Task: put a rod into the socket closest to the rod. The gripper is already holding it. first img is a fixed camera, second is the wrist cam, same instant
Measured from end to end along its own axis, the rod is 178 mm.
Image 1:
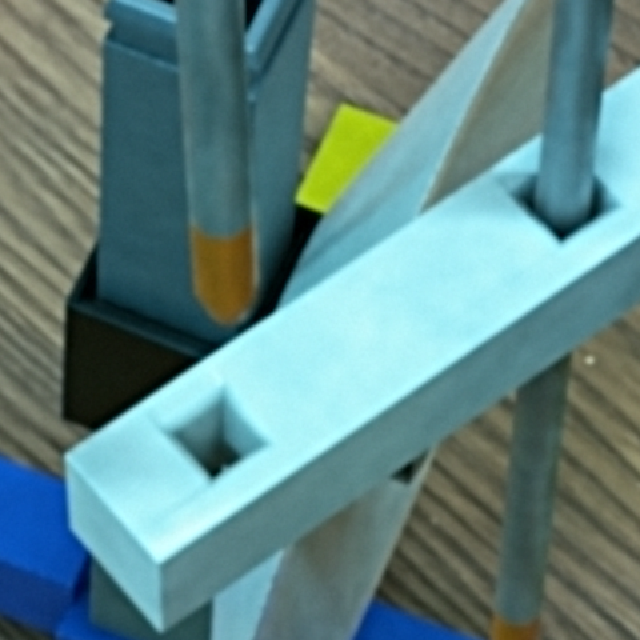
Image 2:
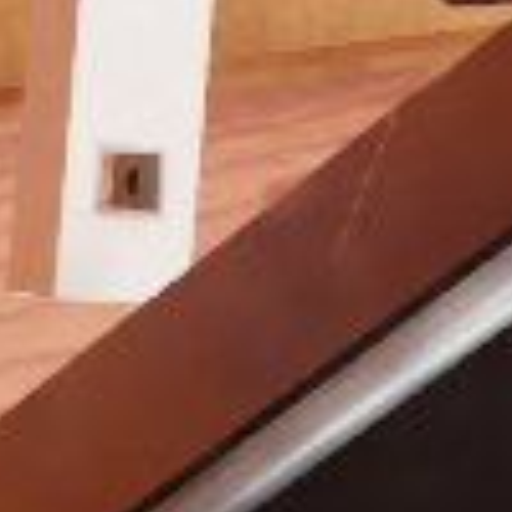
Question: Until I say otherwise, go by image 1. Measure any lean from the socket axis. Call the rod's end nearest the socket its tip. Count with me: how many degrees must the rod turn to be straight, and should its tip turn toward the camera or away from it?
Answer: 7 degrees, away from the camera.

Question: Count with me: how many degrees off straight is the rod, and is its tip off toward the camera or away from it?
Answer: 7 degrees, toward the camera.

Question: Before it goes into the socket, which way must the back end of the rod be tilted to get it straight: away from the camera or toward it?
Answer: The back end must be tilted 7° toward the camera.

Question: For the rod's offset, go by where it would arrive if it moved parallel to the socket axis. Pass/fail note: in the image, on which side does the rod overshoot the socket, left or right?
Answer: Right

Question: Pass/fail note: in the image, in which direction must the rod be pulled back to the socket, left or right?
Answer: Left

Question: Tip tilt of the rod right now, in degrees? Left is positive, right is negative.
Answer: -2°

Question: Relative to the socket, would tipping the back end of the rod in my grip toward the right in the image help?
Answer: Yes

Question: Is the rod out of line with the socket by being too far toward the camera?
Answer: Yes
